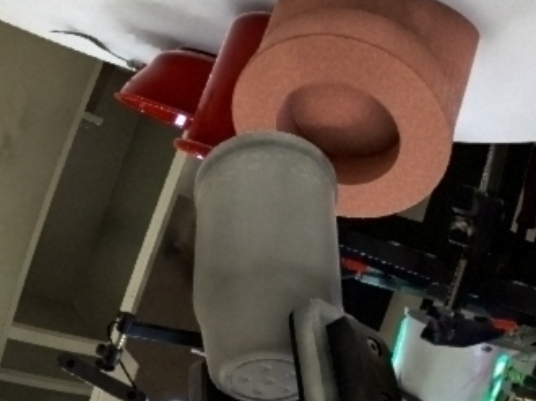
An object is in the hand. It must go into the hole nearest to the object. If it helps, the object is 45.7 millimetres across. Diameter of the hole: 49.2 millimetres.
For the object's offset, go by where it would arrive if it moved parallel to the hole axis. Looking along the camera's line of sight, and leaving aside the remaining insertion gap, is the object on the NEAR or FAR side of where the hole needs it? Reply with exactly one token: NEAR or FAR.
NEAR
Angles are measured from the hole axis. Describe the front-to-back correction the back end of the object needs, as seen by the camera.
Leaning away from the camera
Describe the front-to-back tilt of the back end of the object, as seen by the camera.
Leaning toward the camera
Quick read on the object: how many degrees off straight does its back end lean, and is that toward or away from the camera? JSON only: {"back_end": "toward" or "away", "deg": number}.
{"back_end": "toward", "deg": 12}
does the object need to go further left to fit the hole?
no
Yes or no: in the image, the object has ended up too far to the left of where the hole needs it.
Yes
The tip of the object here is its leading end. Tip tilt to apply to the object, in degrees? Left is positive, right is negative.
-18°
